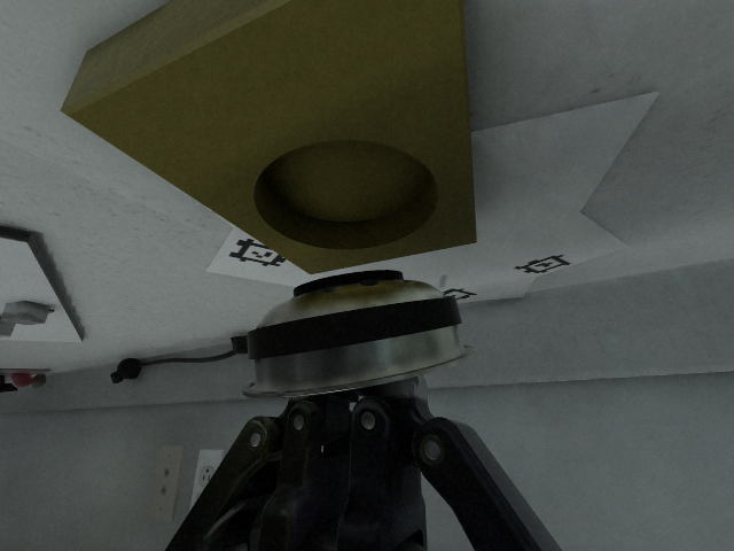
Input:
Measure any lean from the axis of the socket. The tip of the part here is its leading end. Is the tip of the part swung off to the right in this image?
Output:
No.

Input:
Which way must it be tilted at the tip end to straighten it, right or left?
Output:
right

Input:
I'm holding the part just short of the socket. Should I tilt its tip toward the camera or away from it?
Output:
Away from the camera.

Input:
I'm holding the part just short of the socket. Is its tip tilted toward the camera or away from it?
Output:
Toward the camera.

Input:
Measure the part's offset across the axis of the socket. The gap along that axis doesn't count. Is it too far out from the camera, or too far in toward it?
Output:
Too far in toward the camera, 8 mm.

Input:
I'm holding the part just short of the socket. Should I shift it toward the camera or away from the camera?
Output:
I should shift it away from the camera.

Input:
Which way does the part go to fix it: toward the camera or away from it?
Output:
Away from the camera, 8 mm.
